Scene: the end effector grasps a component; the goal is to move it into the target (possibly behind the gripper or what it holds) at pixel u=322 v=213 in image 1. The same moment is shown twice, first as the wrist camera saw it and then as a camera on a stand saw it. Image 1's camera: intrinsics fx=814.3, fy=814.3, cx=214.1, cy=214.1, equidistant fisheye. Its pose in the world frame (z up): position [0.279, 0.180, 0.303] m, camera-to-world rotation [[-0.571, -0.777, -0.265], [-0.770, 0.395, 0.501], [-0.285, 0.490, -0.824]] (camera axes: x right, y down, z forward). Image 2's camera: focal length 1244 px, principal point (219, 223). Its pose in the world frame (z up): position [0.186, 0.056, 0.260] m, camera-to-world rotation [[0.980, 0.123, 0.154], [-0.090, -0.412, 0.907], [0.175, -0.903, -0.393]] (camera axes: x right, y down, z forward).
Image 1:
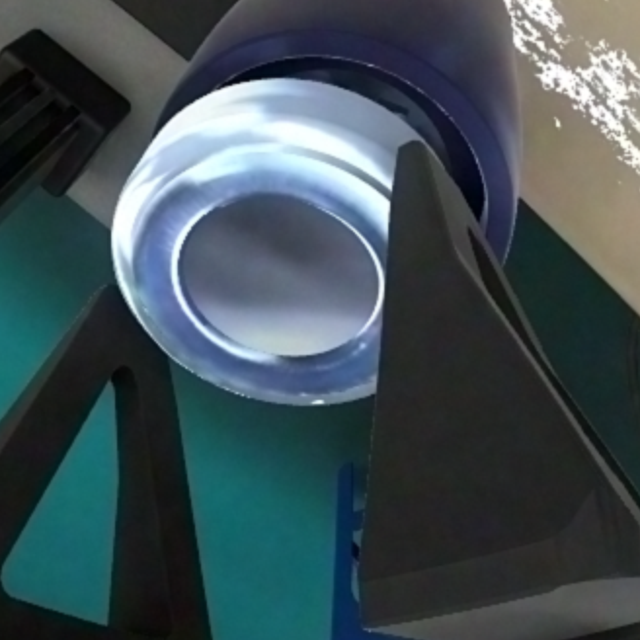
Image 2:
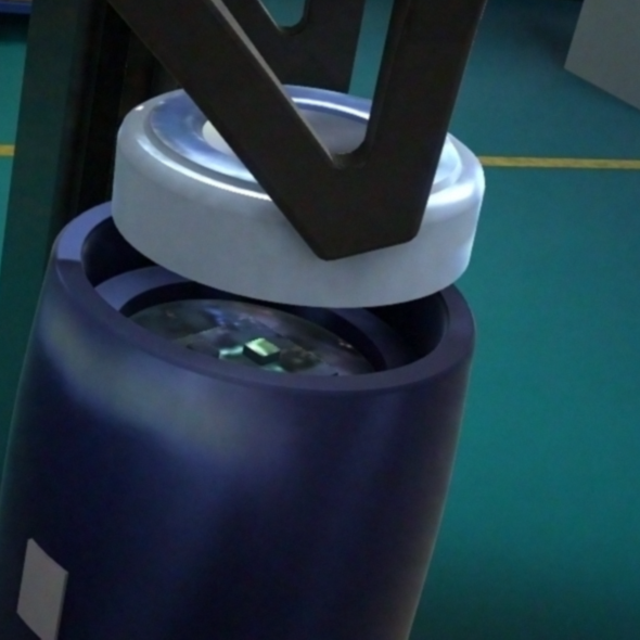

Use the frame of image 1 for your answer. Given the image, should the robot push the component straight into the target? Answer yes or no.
No. Tilt the component's rear end 3° to the left and 2° nearer to the camera, pivoting on its leading end. Shift the component 4 mm to the right. Then push it straight in.
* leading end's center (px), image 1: (293, 233)
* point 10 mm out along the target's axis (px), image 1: (312, 241)
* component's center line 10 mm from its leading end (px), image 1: (284, 266)
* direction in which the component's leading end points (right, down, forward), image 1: [0.24, -0.54, 0.81]
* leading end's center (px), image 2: (290, 221)
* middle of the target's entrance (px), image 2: (266, 276)
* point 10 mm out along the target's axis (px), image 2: (277, 222)
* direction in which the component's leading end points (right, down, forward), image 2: [-0.11, 0.91, 0.41]
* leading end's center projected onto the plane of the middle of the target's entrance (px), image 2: (279, 271)
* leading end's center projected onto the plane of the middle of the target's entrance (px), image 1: (304, 208)
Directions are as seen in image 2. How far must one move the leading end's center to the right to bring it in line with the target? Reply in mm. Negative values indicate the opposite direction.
-2
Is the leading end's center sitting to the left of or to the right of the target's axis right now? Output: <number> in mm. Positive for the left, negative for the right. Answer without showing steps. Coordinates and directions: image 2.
-2
